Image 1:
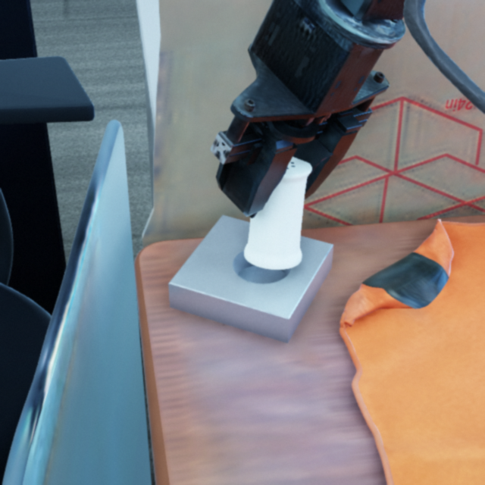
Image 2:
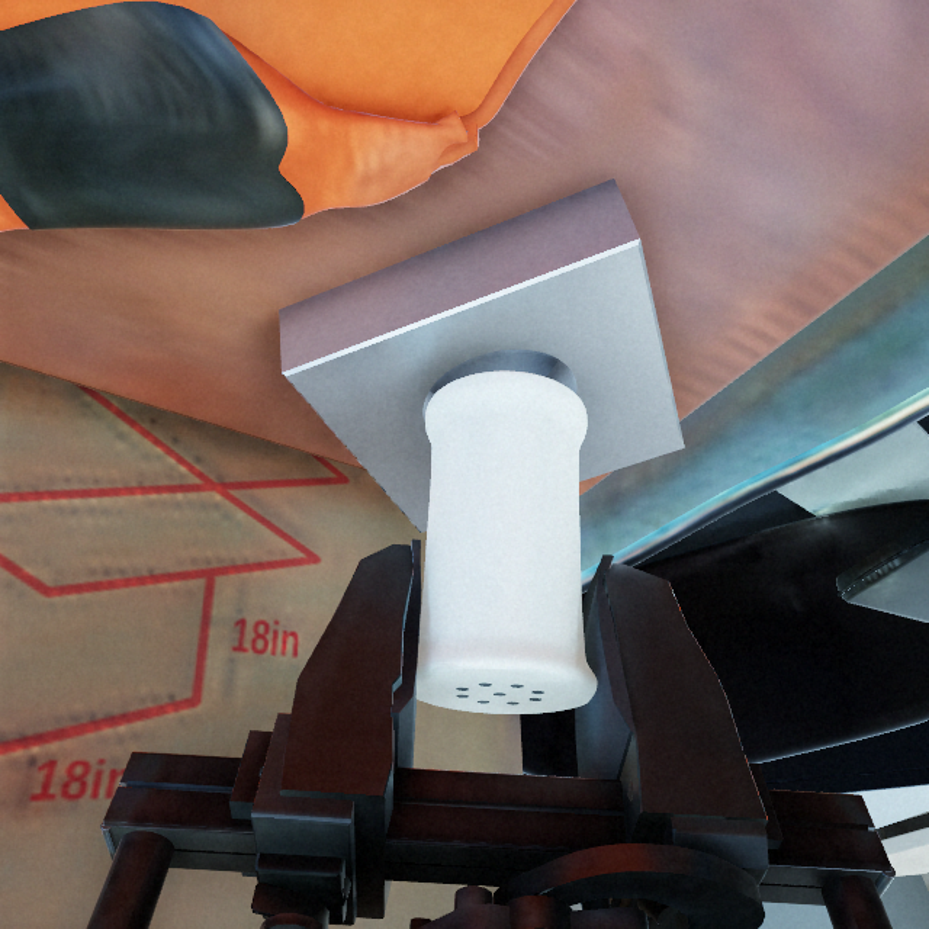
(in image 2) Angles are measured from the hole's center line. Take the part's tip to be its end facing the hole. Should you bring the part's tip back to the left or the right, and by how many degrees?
The left, 13°

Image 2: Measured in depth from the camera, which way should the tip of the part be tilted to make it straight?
Away from the camera

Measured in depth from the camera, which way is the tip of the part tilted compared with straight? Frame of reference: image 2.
Toward the camera

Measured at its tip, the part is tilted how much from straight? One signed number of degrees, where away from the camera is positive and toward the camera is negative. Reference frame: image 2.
-4°

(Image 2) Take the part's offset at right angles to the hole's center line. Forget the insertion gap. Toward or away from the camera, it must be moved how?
Away from the camera

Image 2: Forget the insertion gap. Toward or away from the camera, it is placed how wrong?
Too much toward the camera
